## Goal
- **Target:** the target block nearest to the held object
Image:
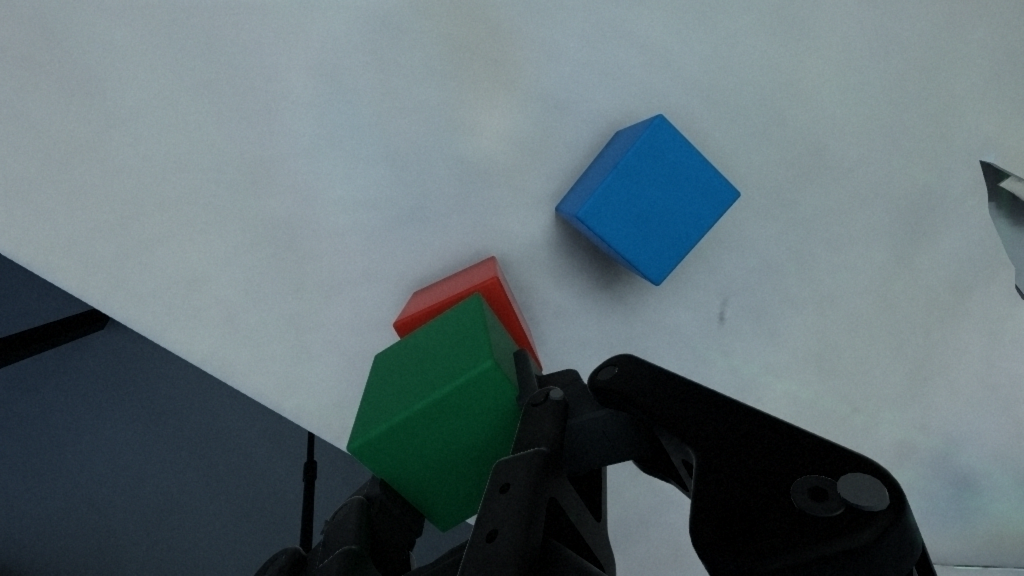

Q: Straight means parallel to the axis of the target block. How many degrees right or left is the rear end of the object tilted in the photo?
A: 6° right.

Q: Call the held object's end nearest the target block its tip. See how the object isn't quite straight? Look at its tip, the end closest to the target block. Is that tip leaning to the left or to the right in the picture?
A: Left

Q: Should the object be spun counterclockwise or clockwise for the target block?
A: Clockwise

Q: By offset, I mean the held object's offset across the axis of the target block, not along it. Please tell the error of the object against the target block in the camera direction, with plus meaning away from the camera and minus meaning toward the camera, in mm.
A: +5.0 mm

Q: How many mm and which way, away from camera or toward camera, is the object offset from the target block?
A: 5.0 mm away from the camera.

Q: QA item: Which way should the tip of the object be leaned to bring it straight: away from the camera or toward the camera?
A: The tip should be leaned 6° away from the camera.

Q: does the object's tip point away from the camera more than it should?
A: no

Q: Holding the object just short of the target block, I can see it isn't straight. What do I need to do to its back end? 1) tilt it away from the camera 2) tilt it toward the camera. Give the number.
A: 2

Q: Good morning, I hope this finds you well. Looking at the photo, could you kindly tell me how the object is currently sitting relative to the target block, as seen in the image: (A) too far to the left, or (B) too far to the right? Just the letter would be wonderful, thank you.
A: A
